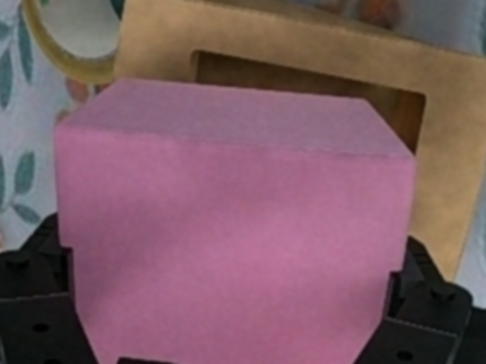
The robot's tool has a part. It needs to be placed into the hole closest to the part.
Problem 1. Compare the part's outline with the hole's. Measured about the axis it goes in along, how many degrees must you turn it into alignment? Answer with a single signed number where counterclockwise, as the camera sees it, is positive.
-5.8 degrees

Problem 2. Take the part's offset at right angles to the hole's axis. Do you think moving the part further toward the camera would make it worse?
No

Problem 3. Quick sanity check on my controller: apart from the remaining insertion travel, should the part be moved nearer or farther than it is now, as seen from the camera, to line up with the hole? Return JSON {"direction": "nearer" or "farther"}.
{"direction": "nearer"}

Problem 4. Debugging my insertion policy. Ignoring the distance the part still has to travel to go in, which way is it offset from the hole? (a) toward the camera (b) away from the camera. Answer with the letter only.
b

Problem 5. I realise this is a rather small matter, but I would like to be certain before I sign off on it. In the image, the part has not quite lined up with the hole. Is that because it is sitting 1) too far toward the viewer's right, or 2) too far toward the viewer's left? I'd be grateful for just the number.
2

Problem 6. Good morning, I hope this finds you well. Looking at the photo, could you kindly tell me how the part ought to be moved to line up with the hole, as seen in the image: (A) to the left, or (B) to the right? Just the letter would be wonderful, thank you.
B

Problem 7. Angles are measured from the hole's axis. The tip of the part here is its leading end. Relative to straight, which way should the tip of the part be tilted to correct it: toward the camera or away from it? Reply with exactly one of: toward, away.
away

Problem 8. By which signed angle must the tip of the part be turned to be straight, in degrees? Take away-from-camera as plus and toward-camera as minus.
+4.2°

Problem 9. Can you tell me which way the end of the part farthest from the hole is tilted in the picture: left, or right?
Left

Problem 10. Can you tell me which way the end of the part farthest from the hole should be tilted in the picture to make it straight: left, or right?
Right

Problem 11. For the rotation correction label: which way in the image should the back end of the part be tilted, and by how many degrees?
Right, 1.6°
